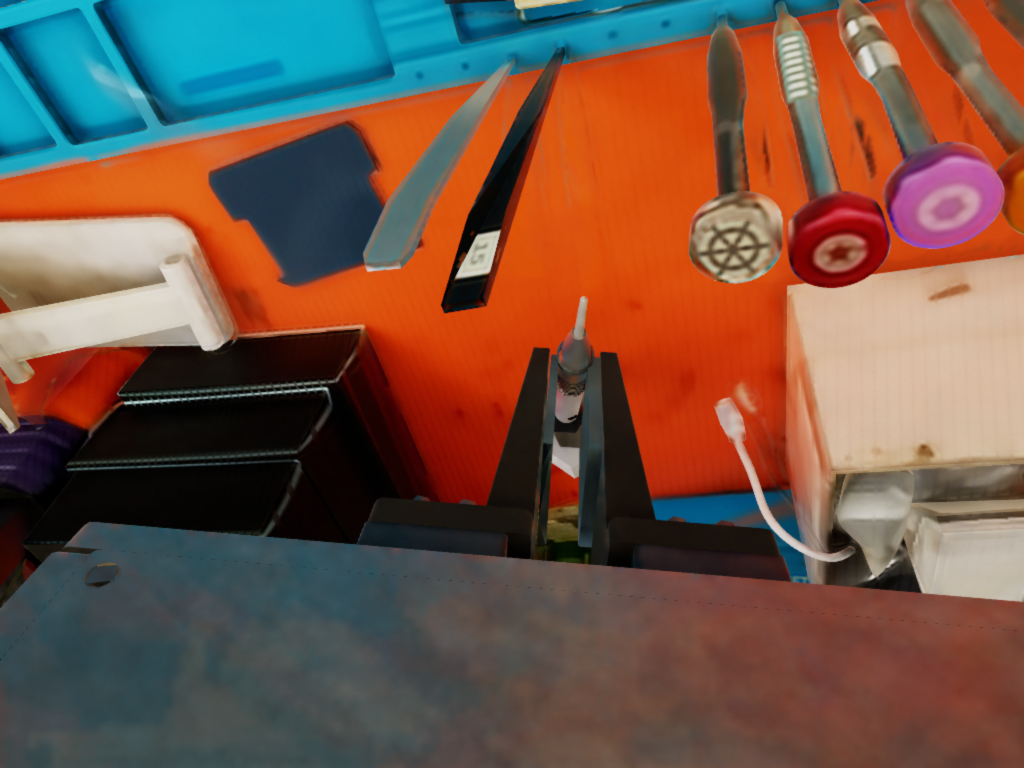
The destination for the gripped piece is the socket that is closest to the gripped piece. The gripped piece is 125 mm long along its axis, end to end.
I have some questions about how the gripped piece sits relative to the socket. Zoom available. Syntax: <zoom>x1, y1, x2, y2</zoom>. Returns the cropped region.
<zoom>500, 370, 630, 500</zoom>
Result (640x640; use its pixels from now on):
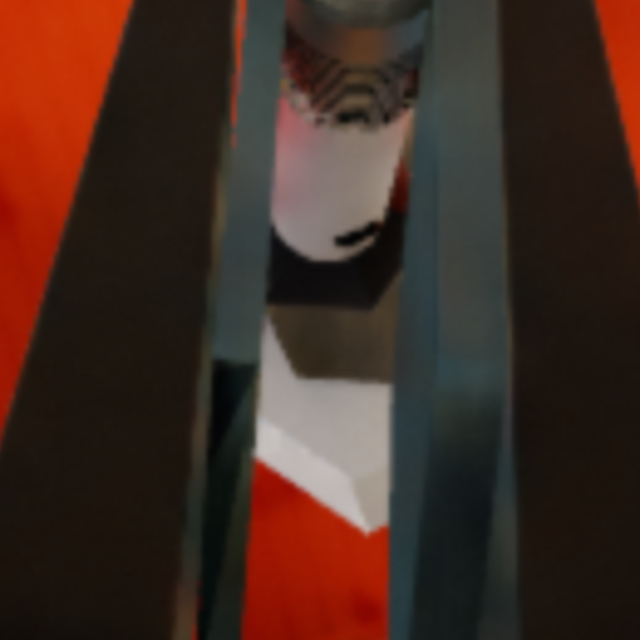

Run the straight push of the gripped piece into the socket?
Not yet. Tilt the gripped piece's rear end 5.1 deg left and 3.9 deg up in the image, pivoting on its leading end. Shift the gripped piece 2.7 mm right and 3.6 mm down in the image. Then slide it straight in.
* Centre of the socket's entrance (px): (365, 274)
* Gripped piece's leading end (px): (325, 220)
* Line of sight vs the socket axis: 13.0 deg
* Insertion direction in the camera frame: [0.14, 0.28, 0.95]

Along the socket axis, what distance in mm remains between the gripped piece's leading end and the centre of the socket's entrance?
Can't tell exactly from nearly end-on: probably 0 to 20 mm. A side view would help.
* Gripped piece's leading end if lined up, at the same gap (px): (363, 267)
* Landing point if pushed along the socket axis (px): (327, 228)
